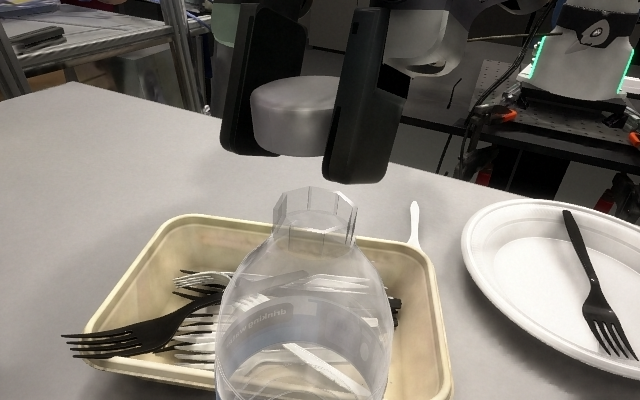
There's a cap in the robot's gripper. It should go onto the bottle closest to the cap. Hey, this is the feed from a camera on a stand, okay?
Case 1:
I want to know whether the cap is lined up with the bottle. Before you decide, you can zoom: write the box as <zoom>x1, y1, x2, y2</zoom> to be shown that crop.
<zoom>200, 80, 420, 300</zoom>
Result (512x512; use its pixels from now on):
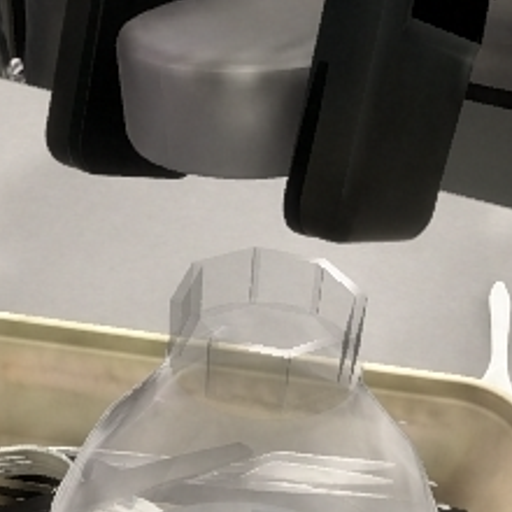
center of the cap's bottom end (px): (257, 127)
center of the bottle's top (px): (270, 297)
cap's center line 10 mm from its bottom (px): (253, 41)
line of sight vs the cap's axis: 67.6°
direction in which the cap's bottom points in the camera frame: [0.03, 0.86, 0.52]
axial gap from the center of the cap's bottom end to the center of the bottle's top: 20.4 mm
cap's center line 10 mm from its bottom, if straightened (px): (264, 42)
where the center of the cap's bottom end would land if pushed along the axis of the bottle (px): (246, 278)
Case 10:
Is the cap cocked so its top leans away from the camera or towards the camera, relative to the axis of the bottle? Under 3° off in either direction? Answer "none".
none
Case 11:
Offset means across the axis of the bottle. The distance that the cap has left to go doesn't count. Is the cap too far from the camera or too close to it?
Too far from the camera, by 3.8 mm.
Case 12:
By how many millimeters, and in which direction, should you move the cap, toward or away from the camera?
3.8 mm toward the camera
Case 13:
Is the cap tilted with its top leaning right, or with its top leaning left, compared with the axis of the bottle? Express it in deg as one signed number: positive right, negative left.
-6.5
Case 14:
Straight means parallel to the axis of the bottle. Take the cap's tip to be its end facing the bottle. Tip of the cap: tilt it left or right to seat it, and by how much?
Left by 6.5°
